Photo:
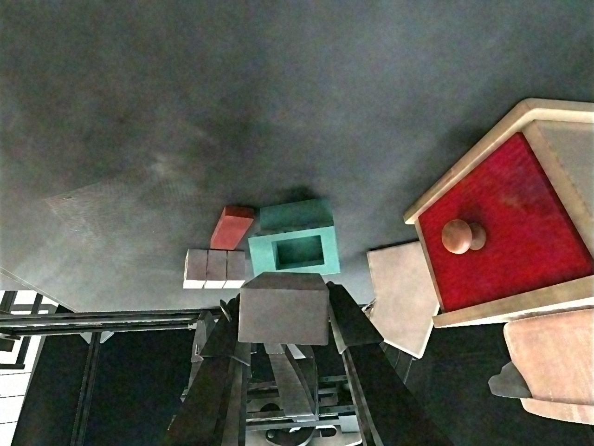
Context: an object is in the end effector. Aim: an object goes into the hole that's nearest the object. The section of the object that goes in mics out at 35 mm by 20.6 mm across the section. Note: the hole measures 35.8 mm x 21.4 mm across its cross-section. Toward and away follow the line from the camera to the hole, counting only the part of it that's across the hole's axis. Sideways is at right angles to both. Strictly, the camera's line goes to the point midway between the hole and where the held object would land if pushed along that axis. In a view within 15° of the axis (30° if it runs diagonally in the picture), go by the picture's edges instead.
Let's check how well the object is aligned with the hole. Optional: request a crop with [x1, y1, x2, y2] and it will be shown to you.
[180, 200, 410, 430]
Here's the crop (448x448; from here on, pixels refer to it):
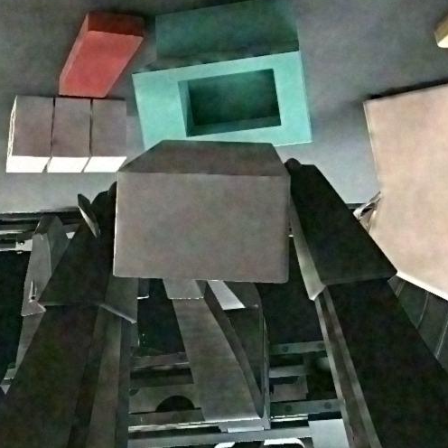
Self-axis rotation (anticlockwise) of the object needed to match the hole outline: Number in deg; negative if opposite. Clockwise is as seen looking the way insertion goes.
10
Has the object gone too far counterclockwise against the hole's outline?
No
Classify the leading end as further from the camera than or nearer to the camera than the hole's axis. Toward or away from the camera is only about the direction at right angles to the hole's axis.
further
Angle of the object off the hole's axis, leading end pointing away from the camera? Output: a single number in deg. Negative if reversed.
12
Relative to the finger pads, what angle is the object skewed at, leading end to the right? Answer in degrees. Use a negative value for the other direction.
0
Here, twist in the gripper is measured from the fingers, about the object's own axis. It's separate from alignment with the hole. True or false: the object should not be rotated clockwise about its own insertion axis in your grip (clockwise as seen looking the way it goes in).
True
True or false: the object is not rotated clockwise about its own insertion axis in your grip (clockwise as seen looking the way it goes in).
False
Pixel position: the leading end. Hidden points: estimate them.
(216,173)
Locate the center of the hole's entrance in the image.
(229,103)
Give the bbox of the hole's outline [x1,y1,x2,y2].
[177, 68, 281, 137]
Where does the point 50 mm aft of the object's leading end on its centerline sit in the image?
(206,207)
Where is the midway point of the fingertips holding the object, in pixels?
(209,178)
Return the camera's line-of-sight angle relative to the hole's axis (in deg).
14°
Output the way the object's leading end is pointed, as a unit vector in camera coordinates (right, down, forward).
[0.02, 0.08, 1.00]
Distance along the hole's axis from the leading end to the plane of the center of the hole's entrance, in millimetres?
Hard to tell when looking along the axis: probably 23 to 44 mm. A look from the side would settle it.
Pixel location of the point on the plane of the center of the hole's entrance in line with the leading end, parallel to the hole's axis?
(227,147)
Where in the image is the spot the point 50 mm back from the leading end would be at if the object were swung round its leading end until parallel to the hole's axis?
(187,246)
